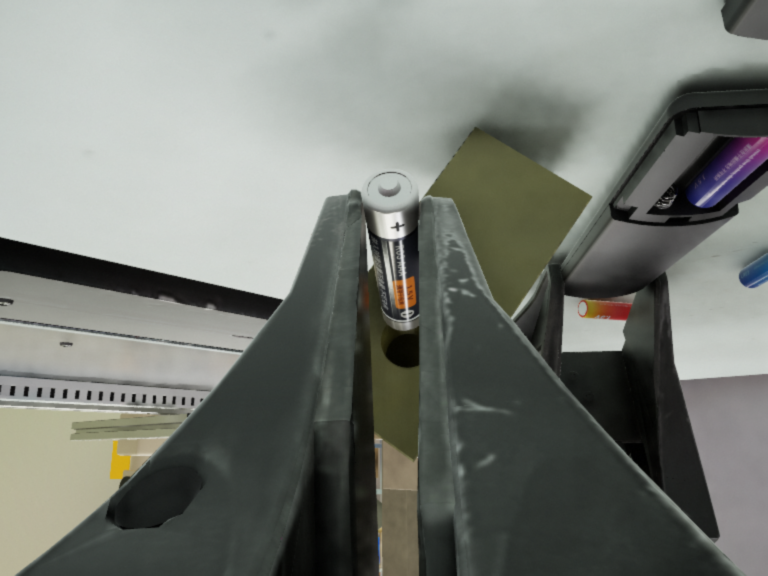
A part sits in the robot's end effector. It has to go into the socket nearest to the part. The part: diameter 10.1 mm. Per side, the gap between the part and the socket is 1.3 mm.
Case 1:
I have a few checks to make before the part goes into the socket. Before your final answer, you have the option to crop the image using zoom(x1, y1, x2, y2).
zoom(290, 200, 490, 400)
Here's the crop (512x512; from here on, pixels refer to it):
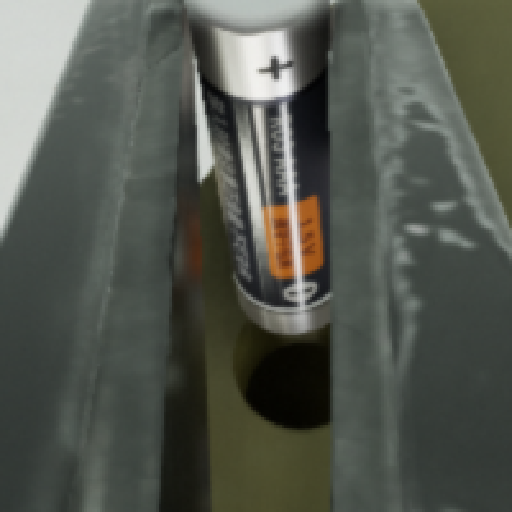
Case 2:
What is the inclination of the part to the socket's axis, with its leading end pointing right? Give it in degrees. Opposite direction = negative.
+2
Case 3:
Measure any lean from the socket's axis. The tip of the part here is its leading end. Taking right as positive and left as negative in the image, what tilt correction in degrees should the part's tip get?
-2°
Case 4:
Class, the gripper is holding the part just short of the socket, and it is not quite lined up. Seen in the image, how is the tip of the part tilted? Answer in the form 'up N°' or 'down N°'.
down 18°
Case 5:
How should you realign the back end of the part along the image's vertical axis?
Tilt it down
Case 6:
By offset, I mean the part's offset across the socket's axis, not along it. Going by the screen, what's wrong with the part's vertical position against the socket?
It's high
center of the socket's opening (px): x=300, y=361
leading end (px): x=293, y=289
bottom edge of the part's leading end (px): x=292, y=338
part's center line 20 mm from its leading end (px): x=277, y=161
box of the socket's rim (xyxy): [232, 294, 368, 428]
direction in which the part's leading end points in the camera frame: [0.09, 0.54, 0.83]
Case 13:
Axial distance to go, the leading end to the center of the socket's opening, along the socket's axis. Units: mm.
Hard to tell from nearly end-on: roughly 0 to 7 mm. A side view would help.
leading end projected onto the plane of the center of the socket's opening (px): x=294, y=301
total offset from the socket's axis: 5.7 mm
